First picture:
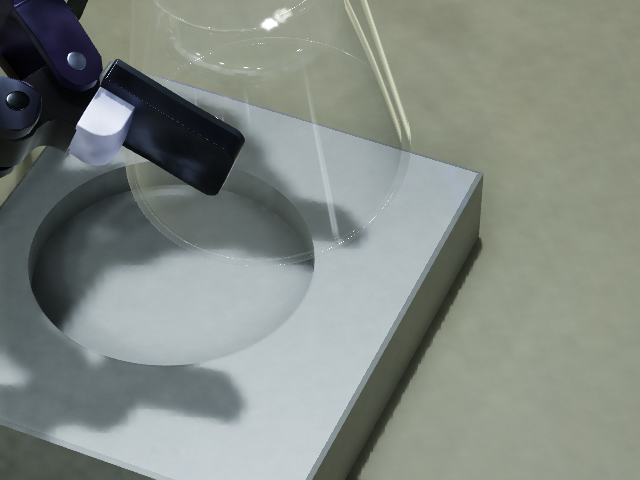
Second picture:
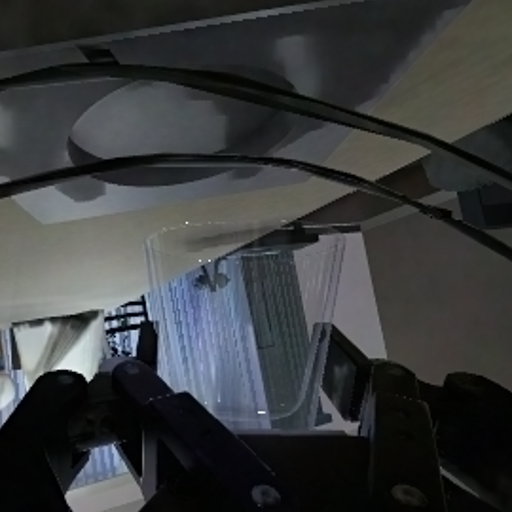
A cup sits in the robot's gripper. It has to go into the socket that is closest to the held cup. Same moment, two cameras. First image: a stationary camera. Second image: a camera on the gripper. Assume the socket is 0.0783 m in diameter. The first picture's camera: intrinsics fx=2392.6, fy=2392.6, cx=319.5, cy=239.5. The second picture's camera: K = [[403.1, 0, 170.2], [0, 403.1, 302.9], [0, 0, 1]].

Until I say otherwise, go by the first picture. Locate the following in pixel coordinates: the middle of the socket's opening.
[171, 258]
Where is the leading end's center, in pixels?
[268, 148]
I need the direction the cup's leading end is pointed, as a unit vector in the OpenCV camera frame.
[0.07, 0.57, 0.82]
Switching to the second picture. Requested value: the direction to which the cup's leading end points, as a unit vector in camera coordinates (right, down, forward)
[0.02, -1.00, 0.07]
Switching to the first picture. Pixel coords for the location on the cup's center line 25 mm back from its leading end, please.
[259, 90]
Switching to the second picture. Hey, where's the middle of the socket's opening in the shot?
[183, 141]
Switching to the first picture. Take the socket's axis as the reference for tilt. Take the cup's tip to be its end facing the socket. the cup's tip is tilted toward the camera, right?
no
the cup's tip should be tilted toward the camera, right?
yes
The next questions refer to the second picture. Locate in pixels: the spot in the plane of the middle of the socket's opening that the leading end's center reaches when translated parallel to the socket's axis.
[224, 160]
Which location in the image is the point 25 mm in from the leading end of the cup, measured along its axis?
[239, 308]
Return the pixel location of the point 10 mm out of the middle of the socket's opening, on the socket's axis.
[188, 169]
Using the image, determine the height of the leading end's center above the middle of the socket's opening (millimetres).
34.3
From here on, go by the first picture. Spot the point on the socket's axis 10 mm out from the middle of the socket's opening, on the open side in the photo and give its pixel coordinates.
[170, 232]
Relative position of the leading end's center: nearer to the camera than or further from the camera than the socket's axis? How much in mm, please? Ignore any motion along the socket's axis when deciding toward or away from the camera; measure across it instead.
5.9 mm further
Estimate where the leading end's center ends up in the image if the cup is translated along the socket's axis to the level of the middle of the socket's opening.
[269, 239]
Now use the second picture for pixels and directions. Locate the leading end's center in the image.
[240, 244]
